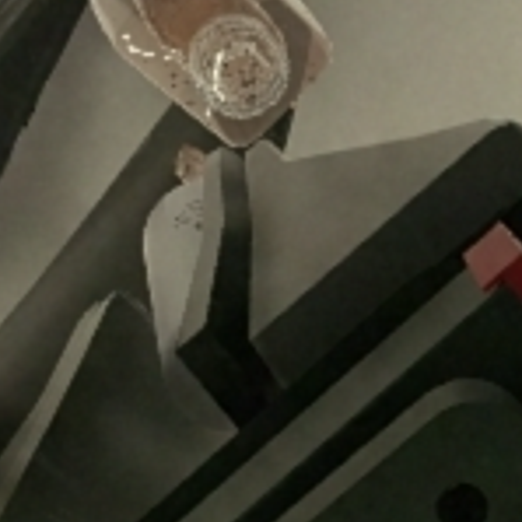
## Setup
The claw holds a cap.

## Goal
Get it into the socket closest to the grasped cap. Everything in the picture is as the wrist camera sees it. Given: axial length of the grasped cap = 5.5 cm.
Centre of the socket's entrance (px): [245, 78]
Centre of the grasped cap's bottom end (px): [188, 155]
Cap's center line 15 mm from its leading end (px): [199, 202]
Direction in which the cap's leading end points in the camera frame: [-0.09, -0.35, 0.93]
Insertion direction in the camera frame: [-0.22, -0.39, 0.90]
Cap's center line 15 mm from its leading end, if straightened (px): [216, 206]
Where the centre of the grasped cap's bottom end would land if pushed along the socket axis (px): [186, 152]
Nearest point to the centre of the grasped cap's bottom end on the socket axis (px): [247, 81]
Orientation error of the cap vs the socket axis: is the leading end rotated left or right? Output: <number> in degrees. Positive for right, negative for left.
+7
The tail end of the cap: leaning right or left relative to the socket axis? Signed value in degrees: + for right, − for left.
-7
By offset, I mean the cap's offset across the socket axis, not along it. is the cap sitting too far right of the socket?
no
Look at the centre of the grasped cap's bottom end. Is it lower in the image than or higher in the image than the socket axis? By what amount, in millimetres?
Lower, 9 mm
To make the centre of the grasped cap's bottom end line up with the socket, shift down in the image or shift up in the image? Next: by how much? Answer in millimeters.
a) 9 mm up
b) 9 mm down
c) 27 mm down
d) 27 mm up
a
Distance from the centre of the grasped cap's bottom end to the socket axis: 12 mm
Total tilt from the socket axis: 8°
